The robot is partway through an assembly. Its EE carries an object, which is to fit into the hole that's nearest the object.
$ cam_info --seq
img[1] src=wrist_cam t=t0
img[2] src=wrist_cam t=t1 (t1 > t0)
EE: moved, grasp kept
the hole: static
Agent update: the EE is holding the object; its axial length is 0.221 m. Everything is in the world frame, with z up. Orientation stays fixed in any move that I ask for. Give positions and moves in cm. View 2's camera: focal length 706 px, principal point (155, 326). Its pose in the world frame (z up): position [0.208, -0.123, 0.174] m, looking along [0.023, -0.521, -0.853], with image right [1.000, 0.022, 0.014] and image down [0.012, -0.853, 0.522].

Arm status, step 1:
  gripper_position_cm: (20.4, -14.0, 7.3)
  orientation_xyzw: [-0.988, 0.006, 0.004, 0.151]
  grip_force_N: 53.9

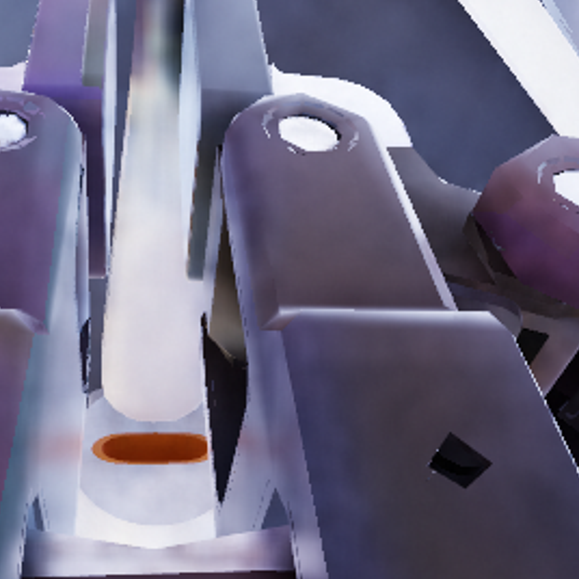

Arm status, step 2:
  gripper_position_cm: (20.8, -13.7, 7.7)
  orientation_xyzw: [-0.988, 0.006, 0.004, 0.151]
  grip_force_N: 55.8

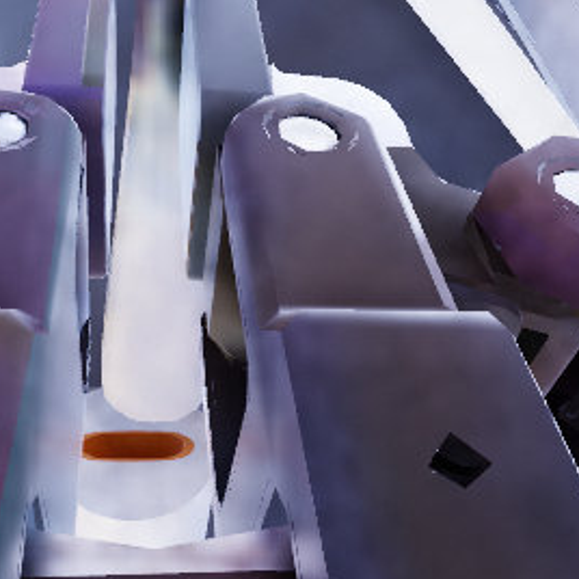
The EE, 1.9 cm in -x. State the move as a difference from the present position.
(-1.9, 0.0, 0.0)

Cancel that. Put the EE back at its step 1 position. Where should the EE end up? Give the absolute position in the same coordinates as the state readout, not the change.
(20.4, -14.0, 7.3)
